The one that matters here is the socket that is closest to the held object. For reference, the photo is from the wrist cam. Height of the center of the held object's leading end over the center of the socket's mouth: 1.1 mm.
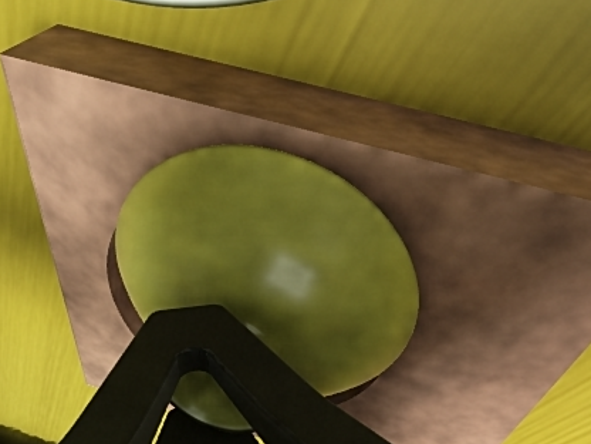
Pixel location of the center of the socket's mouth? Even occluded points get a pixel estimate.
(244, 319)

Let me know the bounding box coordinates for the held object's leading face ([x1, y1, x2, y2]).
[118, 143, 419, 390]

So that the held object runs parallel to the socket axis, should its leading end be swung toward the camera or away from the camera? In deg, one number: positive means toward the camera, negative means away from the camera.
-1

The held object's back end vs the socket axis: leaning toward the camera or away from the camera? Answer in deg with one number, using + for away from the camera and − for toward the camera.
1

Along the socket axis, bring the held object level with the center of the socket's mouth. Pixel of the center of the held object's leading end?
(262, 289)

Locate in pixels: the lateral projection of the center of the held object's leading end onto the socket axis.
(243, 321)

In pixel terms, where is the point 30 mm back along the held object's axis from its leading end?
(219, 384)

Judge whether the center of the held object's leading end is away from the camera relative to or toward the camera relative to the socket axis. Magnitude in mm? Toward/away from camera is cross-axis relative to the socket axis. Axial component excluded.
Toward, 12.5 mm

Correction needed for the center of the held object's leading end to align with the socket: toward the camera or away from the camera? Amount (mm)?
Away, 12.5 mm

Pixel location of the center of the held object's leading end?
(260, 292)

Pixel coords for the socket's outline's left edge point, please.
(107, 256)

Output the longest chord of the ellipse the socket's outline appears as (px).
303 px

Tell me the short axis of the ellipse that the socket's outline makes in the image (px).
210 px
